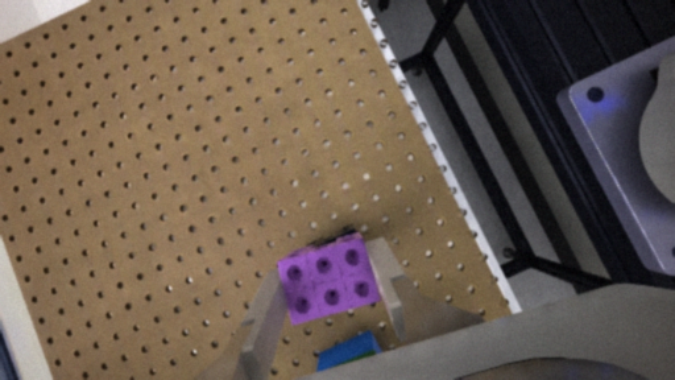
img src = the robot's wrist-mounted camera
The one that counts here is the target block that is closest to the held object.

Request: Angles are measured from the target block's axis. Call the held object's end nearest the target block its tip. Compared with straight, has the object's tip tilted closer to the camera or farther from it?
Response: Farther from the camera.
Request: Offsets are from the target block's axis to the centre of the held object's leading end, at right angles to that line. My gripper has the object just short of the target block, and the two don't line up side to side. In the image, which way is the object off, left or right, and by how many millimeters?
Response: Left, 2.8 mm
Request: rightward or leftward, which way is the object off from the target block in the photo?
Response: leftward
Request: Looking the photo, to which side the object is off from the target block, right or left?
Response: Left
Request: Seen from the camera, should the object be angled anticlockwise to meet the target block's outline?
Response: Yes
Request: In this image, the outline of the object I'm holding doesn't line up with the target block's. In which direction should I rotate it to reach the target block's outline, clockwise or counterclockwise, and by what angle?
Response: Counterclockwise, 10°.
